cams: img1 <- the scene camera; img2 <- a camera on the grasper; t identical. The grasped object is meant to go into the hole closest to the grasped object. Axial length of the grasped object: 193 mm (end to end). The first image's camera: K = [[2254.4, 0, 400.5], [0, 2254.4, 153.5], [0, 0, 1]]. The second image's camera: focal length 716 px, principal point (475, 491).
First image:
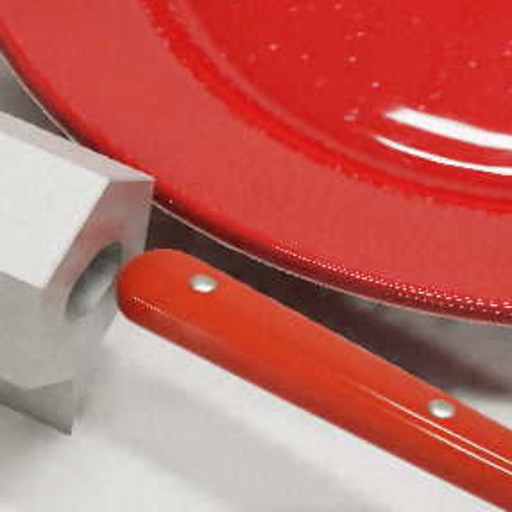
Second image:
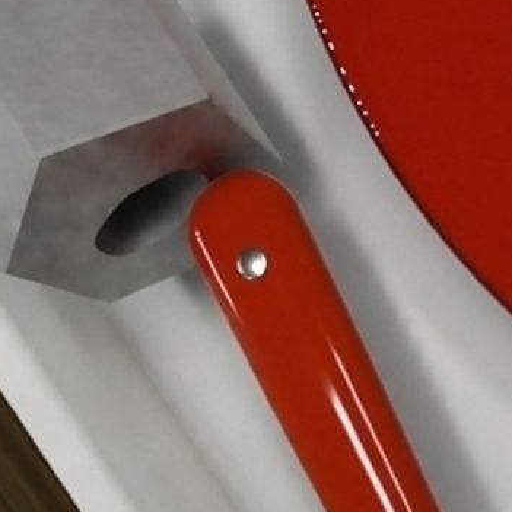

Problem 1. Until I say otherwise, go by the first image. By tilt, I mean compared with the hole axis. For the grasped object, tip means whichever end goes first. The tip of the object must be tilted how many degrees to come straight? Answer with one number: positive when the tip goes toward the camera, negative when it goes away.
+7°
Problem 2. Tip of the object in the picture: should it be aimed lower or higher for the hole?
lower
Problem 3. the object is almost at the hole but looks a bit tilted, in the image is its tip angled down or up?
its tip is angled up.
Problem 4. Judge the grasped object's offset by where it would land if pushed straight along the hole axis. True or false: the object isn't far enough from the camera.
False
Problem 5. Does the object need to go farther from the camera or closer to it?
Closer to the camera, by 11.2 mm.
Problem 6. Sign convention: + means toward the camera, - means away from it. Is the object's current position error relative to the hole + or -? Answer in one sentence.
The error is -.
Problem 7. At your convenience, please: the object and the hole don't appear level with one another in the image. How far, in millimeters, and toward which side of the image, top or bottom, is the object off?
Toward the top, 4.3 mm
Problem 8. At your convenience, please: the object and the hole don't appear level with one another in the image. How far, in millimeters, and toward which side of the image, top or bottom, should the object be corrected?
Toward the bottom, 4.3 mm
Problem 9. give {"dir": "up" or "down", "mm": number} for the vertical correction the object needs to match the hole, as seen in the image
{"dir": "down", "mm": 4.3}
